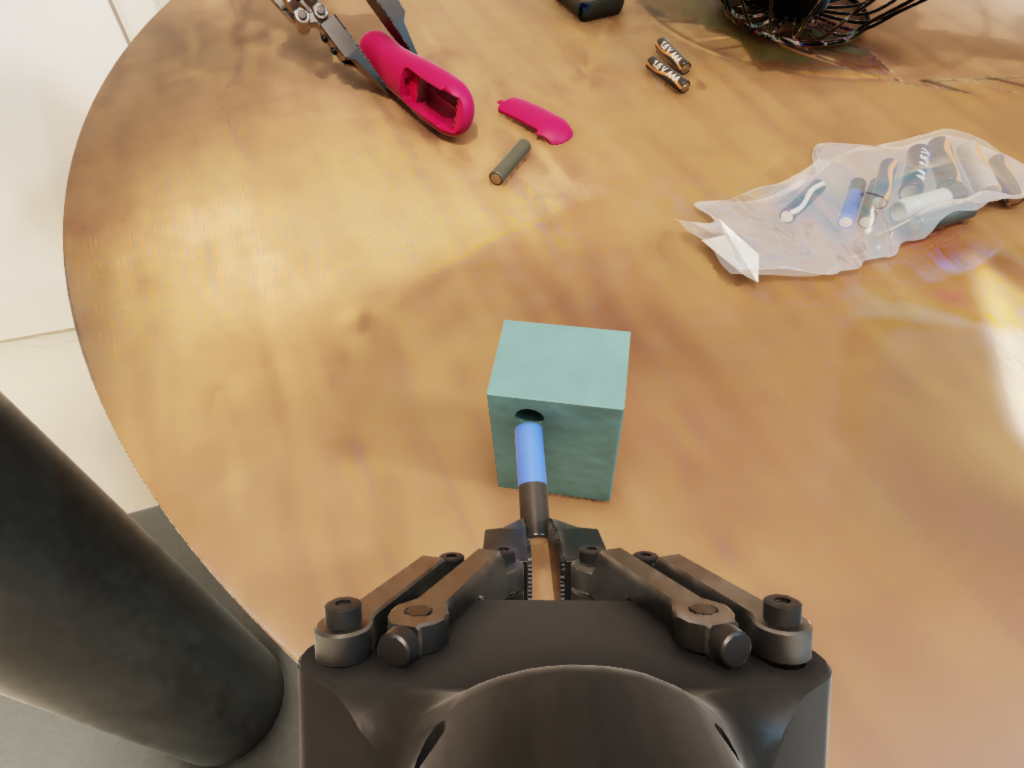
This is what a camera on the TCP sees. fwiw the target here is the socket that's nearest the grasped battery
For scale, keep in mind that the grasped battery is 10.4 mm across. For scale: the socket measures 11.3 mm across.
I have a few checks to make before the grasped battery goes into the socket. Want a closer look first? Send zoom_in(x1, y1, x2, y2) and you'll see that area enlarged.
zoom_in(440, 380, 600, 540)
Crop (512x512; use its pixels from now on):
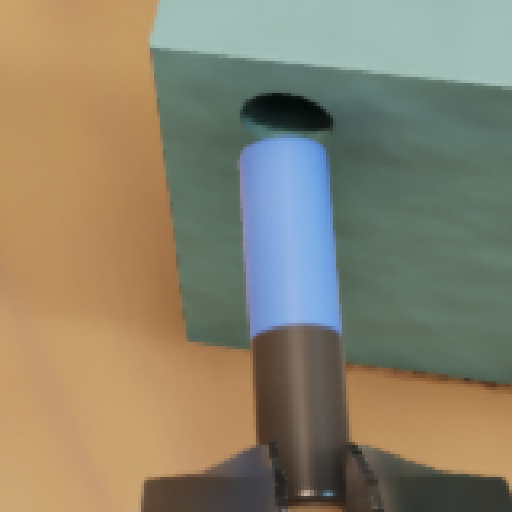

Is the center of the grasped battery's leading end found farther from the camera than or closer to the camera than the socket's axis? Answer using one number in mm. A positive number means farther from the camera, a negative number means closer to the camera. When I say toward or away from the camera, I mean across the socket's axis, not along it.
0.3

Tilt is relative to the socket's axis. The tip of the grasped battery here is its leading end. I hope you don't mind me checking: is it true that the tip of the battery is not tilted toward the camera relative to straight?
No

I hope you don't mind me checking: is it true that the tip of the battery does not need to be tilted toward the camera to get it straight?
Yes

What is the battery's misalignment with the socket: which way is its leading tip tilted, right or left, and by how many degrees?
Left, 13.2 degrees

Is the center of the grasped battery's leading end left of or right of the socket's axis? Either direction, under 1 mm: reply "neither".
neither

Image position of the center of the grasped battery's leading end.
(282,146)

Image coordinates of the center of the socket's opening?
(286,120)

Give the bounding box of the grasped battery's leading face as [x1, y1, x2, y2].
[238, 126, 325, 164]

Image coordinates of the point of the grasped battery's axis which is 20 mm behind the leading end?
(293,304)

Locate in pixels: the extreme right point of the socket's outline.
(333,129)

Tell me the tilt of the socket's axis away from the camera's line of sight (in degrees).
56.1

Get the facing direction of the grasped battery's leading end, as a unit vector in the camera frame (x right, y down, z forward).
[-0.05, -0.87, 0.49]

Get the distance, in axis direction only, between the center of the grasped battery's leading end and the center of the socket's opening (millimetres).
3.5

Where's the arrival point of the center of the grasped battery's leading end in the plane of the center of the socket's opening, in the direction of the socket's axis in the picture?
(286,122)
